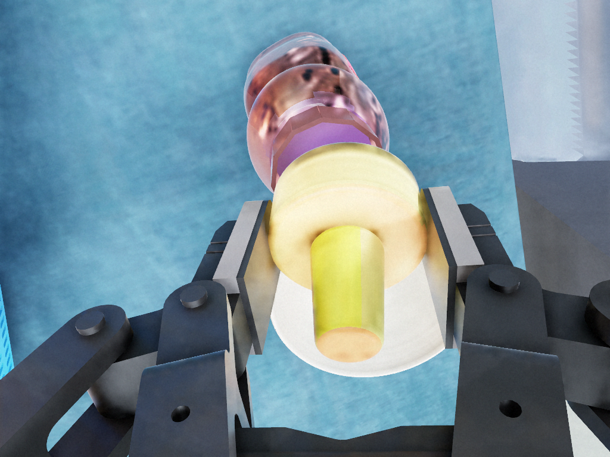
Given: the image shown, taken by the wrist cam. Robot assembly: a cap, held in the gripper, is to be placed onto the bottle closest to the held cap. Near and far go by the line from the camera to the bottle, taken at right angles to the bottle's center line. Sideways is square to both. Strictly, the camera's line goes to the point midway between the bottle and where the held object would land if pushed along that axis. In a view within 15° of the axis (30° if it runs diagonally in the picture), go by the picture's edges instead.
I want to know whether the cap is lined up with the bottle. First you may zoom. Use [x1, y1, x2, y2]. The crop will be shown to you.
[120, 10, 480, 370]
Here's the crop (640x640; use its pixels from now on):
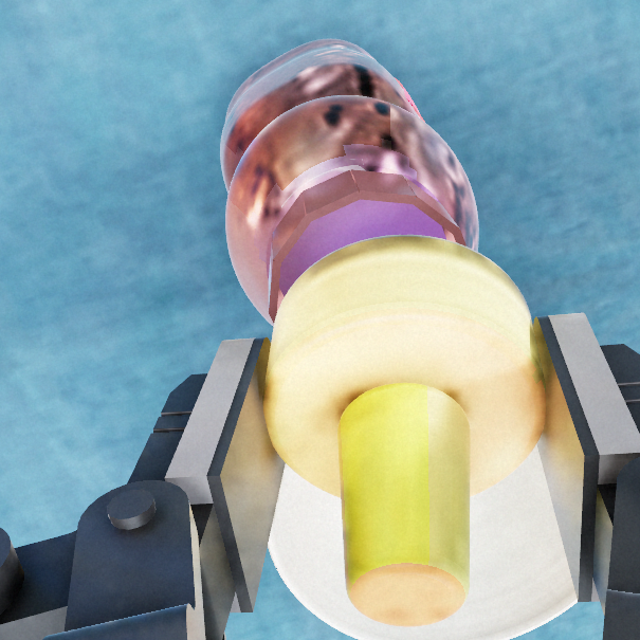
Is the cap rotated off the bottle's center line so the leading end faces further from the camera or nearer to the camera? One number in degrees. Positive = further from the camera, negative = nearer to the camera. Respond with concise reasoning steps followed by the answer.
Leading end at (401, 339)
30 mm back along its center line: (404, 482)
If it were straight, that would be at (436, 433)
The difference has a component of 42.0 px further from the camera
At about 6.42 px/mm, that's 42.0 / 6.42 = 6.5 mm
Its back end leans asin(6.5 / 30) = 13° that way, so its leading end points nearer to the camera
So: -13
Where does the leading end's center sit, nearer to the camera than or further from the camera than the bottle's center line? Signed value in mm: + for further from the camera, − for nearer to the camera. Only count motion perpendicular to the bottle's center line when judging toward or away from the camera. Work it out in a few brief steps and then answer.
Leading end at (401, 339), bottle at (373, 295)
Gap along the axis ≈ 8.3 mm
Pushed straight on, it lands at (393, 319)
Its miss has a component of 29.9 px further from the camera
Scale that way ≈ 5.5 px/mm
Offset = 29.9 / 5.5 = 5.4 mm
So: 5.4
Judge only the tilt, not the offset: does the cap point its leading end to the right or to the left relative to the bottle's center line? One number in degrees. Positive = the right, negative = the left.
12
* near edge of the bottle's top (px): (337, 197)
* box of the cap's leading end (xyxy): [275, 230, 530, 427]
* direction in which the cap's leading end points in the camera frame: [0.05, -0.68, 0.73]
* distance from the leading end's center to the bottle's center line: 5.7 mm
